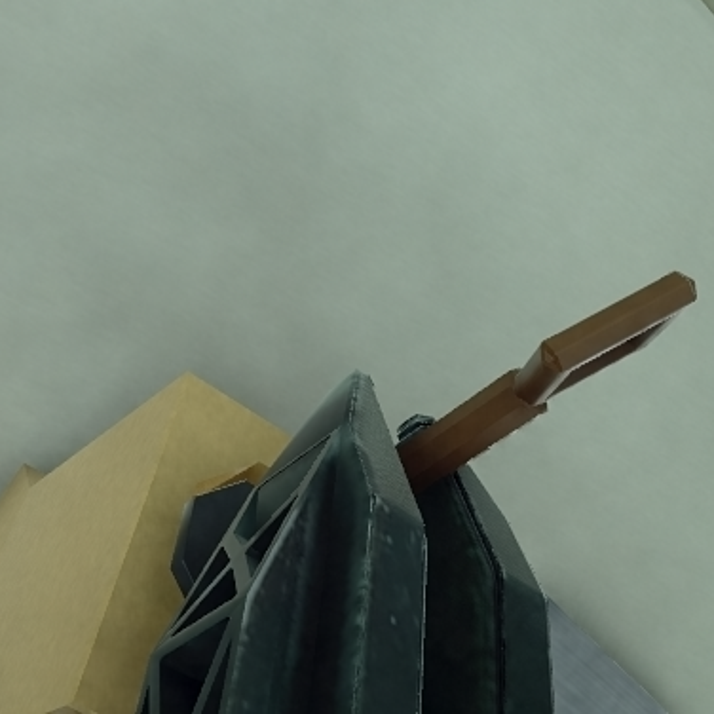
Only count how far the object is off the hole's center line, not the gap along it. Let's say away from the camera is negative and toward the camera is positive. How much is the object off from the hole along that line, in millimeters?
+9 mm
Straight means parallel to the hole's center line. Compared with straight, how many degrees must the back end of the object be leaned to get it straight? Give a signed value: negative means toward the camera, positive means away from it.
-8.1°
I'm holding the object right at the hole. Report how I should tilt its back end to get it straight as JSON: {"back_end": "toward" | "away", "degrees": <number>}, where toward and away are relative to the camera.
{"back_end": "toward", "degrees": 8.1}
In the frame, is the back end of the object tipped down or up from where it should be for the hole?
up
